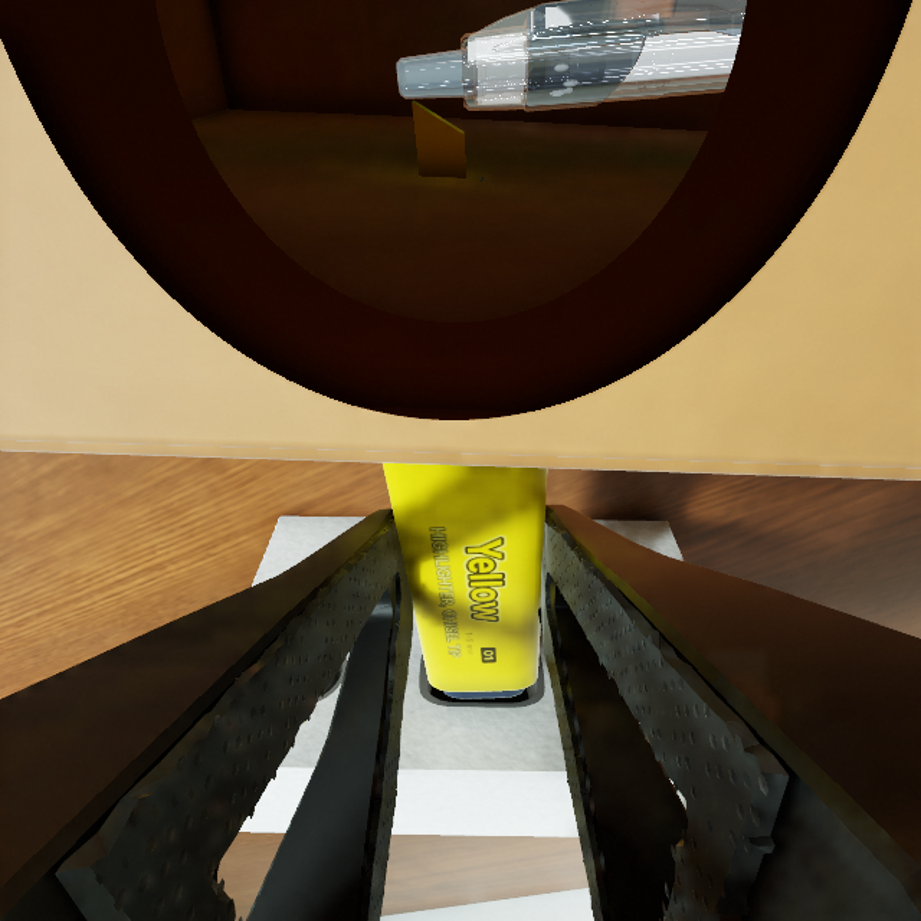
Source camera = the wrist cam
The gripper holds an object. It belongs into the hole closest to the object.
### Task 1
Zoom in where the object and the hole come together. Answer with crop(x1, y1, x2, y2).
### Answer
crop(240, 410, 680, 850)
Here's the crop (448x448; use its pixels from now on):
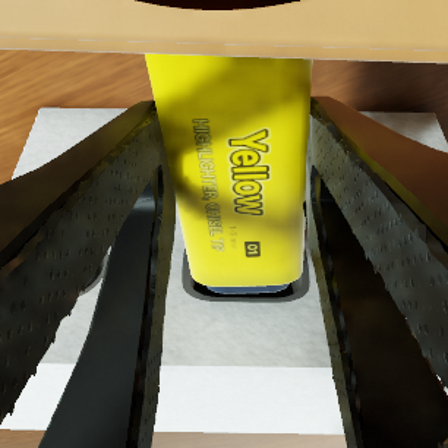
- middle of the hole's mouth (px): (245, 266)
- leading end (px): (247, 275)
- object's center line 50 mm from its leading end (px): (235, 118)
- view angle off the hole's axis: 29 degrees
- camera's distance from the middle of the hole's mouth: 13.1 cm
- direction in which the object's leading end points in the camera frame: [0.07, 0.78, 0.62]
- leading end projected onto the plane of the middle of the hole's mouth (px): (247, 278)
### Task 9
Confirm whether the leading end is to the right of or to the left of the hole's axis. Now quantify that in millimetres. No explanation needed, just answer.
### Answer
right, 1 mm
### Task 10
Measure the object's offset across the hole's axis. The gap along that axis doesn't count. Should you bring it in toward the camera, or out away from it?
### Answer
Out away from it
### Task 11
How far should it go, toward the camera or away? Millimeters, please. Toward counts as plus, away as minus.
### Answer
-3 mm
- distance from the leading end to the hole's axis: 3 mm
